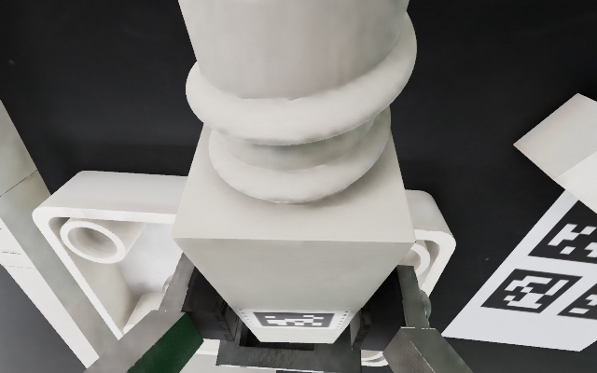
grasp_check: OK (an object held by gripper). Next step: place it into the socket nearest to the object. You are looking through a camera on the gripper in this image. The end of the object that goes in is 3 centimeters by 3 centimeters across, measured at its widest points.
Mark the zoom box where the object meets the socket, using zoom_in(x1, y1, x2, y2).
zoom_in(140, 123, 390, 373)
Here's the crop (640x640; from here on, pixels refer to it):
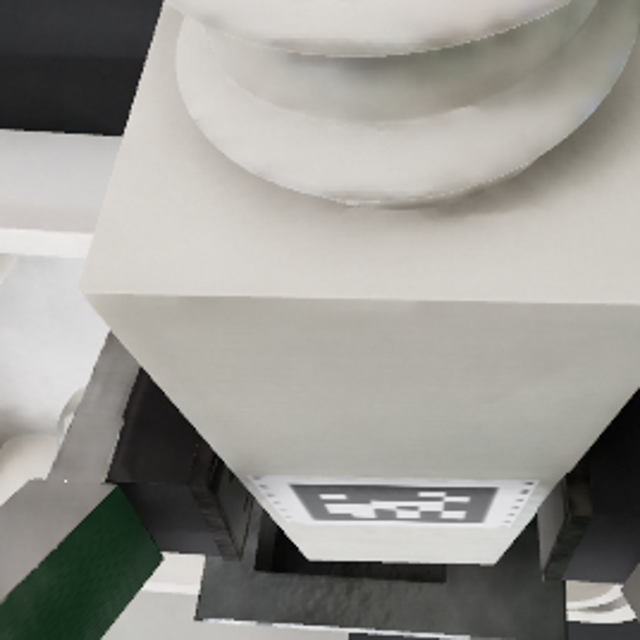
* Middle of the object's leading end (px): (403, 462)
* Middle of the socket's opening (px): (358, 474)
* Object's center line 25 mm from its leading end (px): (403, 421)
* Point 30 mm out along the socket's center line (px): (347, 441)
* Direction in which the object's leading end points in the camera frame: [0.00, 0.57, 0.82]
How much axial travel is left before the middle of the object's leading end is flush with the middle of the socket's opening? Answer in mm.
Unclear from nearly end-on: probably 1 to 17 mm. A look from the side would settle it.
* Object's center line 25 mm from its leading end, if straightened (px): (403, 431)
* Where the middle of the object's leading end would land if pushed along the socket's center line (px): (403, 472)
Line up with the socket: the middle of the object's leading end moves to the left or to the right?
Left
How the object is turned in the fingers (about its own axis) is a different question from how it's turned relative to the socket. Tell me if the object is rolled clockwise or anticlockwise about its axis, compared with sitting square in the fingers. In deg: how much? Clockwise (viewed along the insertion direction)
2° anticlockwise
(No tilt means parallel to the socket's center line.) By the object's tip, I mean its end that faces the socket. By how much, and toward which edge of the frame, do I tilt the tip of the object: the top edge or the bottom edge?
3° toward the top edge
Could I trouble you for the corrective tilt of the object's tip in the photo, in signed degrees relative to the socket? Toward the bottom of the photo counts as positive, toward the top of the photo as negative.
-3°
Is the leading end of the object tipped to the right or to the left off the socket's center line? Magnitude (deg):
0°
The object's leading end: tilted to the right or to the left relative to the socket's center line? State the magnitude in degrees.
0°
